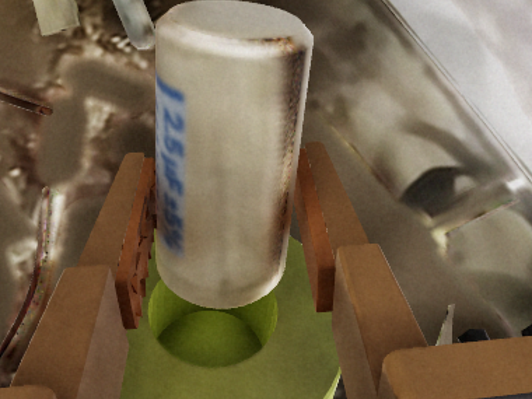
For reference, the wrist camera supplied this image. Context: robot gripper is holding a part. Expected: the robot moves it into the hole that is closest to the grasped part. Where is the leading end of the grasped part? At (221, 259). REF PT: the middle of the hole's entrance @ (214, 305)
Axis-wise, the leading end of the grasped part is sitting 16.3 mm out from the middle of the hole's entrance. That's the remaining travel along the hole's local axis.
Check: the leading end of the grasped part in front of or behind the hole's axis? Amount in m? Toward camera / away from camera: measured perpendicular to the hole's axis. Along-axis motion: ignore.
0.0000 m
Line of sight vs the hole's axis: 38 degrees
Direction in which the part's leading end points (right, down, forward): [-0.12, 0.90, 0.41]
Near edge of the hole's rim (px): (206, 368)
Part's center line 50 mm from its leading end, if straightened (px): (244, 68)
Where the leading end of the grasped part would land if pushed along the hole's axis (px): (216, 305)
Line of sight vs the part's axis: 46 degrees

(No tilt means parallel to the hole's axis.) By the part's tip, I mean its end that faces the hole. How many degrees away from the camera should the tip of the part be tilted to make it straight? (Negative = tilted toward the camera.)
3°

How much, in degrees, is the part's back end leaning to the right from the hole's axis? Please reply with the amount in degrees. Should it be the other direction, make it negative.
-1
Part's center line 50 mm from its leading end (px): (239, 61)
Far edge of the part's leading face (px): (226, 217)

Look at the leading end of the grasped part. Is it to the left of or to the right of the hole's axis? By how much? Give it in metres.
Right, 0.0004 m

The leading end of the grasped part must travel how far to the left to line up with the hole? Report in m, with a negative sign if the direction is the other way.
0.0004
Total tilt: 3 degrees
